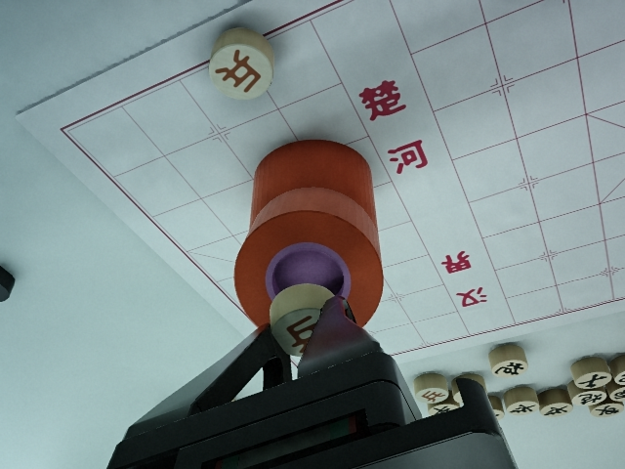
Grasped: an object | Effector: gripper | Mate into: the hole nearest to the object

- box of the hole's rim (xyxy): [272, 248, 344, 314]
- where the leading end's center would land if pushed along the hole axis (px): (307, 290)
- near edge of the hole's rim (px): (313, 249)
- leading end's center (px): (304, 307)
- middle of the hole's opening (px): (307, 282)
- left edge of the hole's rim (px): (272, 276)
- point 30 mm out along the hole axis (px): (301, 320)
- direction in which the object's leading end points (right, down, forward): [-0.09, -0.61, 0.79]

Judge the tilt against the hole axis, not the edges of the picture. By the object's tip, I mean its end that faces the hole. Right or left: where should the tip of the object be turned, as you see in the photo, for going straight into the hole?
right

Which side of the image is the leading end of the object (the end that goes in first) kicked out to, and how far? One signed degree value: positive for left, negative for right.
11°
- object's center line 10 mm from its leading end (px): (306, 328)

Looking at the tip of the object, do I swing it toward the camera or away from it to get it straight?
Away

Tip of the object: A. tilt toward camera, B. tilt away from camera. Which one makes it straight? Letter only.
B

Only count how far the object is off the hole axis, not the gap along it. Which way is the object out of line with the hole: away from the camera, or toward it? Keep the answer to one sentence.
It is out of line away from the camera.

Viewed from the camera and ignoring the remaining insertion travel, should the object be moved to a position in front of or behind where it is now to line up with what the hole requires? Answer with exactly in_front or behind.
in_front
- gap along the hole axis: 14 mm
